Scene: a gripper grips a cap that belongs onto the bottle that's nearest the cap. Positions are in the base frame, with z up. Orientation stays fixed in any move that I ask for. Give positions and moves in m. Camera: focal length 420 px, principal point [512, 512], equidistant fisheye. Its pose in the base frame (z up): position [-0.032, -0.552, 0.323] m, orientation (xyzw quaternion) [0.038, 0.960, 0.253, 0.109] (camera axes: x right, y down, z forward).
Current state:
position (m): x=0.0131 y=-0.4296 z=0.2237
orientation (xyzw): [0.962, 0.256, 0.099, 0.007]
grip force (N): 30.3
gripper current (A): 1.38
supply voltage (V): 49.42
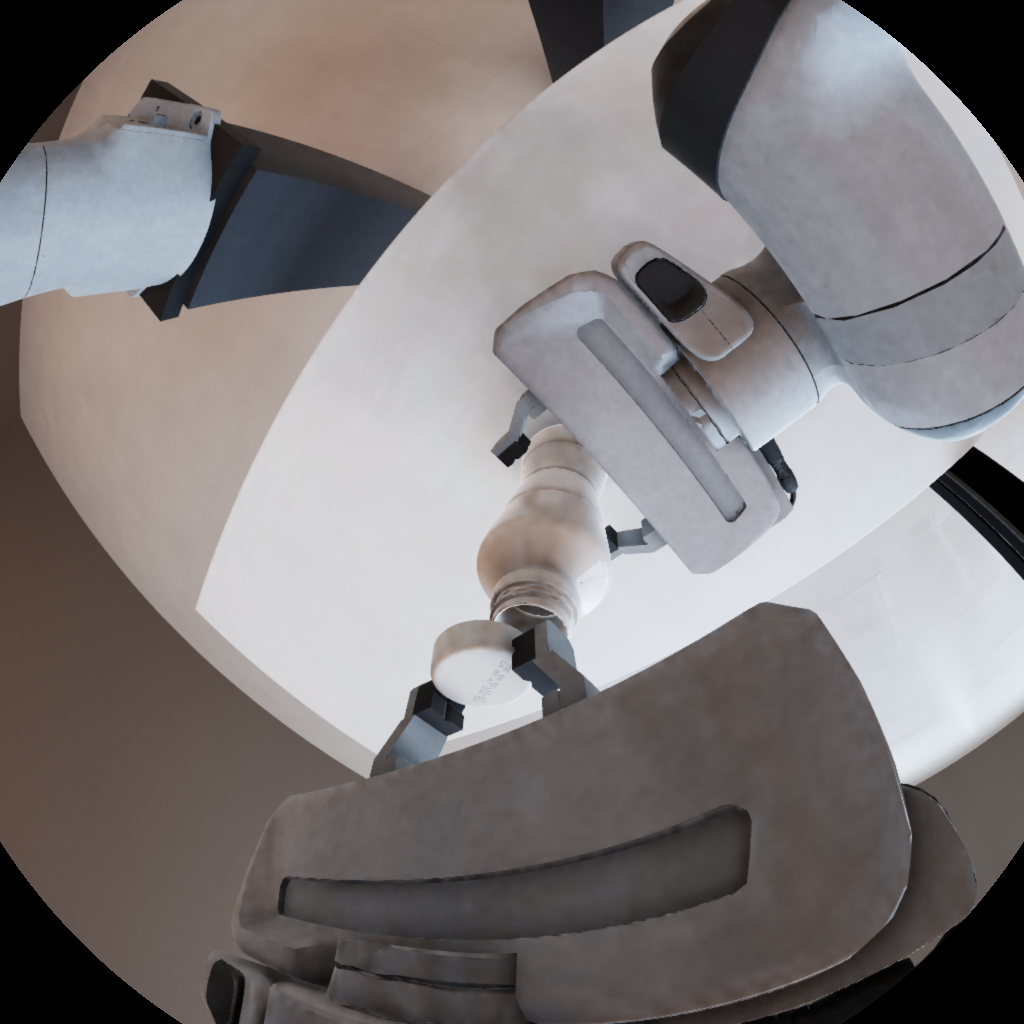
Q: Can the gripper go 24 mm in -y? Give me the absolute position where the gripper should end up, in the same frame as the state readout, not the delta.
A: x=0.0131 y=-0.4536 z=0.2237

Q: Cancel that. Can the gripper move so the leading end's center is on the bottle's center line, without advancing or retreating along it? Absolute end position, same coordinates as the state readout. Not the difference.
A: x=-0.0019 y=-0.4249 z=0.2237
